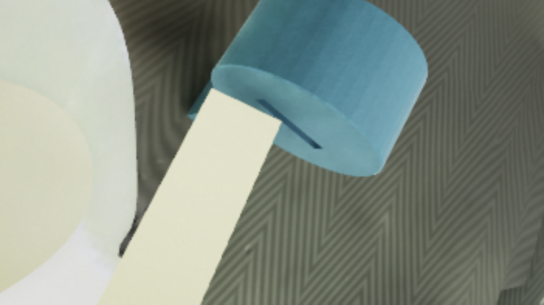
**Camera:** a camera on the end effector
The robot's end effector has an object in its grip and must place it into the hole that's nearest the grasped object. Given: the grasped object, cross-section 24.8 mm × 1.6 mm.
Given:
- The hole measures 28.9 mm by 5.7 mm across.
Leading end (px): (246, 104)
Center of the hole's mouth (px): (290, 124)
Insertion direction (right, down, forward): [0.53, -0.79, 0.30]
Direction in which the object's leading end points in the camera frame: [0.44, -0.82, 0.37]
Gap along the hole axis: 5.1 mm
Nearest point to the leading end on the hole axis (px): (282, 137)
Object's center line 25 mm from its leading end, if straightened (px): (204, 170)
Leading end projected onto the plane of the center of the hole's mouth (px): (254, 92)
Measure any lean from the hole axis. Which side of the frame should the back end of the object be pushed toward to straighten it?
Left
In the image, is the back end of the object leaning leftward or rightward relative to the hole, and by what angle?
Rightward, 6°
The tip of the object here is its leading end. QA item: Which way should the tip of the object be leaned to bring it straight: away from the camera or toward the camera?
The tip should be leaned 4° toward the camera.
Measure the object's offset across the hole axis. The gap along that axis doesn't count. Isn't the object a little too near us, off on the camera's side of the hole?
Yes
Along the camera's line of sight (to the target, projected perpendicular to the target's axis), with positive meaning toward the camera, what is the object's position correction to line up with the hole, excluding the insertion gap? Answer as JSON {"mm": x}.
{"mm": -9.7}
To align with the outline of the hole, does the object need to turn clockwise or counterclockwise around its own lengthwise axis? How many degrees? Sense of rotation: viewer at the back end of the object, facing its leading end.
26 degrees clockwise
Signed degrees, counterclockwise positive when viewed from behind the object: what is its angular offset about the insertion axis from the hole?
+26
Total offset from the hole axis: 18.4 mm
